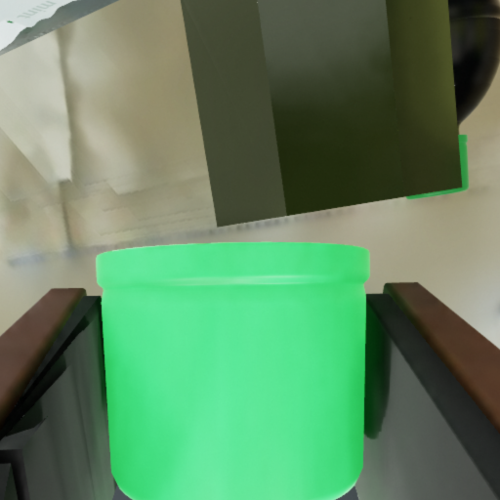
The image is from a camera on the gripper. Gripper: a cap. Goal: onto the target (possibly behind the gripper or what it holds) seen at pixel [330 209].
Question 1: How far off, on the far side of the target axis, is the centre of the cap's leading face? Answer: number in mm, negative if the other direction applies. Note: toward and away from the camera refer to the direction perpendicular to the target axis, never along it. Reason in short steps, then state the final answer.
Leading end at (232, 254), target at (330, 209)
Gap along the axis ≈ 3.2 mm
Pushed straight on, it lands at (228, 226)
Its miss has a component of 0.2 px to the far side
Scale that way ≈ 0.07 px/mm
Offset = 0.2 / 0.07 = 2.9 mm
Answer: +2.9
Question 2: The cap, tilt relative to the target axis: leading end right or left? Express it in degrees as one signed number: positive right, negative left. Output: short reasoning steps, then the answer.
Leading end at (232, 254)
20 mm back along its center line: (236, 427)
If it were straight, that would be at (259, 418)
The difference has a component of 21.1 px left
At about 8.36 px/mm, that's 21.1 / 8.36 = 2.5 mm
Its rear end leans asin(2.5 / 20) = 7° that way, so its leading end points right
Answer: +7
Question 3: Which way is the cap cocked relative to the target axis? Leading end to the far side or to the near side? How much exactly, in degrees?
8 degrees to the far side
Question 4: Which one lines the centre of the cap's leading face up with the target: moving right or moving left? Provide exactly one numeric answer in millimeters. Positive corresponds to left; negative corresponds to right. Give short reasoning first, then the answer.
Leading end at (232, 254), target at (330, 209)
Gap along the axis ≈ 3.2 mm
Pushed straight on, it lands at (228, 226)
Its miss has a component of 104.2 px left
Scale that way ≈ 9.25 px/mm
Offset = 104.2 / 9.25 = 11.3 mm
Answer: -11.3
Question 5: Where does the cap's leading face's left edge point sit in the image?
(104, 258)
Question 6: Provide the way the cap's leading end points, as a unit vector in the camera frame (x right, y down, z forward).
[-0.02, -1.00, -0.05]
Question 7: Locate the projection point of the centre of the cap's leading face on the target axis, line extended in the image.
(334, 240)
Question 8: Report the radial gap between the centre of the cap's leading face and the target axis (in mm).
11.7
